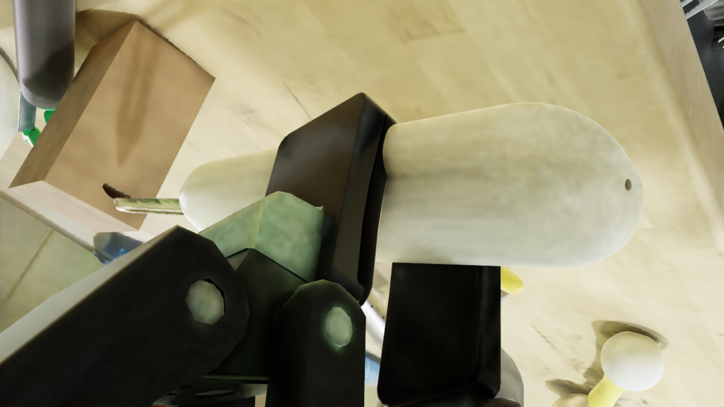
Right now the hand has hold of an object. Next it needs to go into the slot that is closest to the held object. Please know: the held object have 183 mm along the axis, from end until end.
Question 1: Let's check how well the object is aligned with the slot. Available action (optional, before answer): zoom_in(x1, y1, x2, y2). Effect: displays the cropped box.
zoom_in(50, 150, 160, 260)
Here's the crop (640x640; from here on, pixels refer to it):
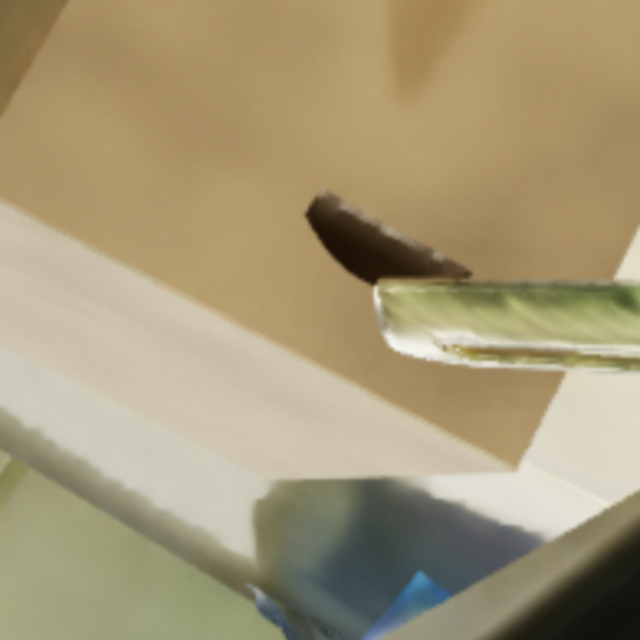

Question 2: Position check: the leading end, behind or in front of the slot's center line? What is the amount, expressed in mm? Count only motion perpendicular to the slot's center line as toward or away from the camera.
In front, 3.0 mm

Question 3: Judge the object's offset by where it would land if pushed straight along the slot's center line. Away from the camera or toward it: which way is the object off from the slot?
toward

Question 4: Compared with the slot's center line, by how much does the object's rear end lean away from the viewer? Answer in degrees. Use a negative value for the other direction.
0

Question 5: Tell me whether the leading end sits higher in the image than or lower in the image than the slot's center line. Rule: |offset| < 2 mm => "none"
Lower
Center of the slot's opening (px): (383, 256)
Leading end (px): (399, 344)
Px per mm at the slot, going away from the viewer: 16.2
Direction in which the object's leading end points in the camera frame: [-0.66, 0.03, 0.75]
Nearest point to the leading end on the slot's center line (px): (437, 249)
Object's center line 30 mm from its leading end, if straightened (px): (614, 323)
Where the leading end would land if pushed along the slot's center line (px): (346, 349)
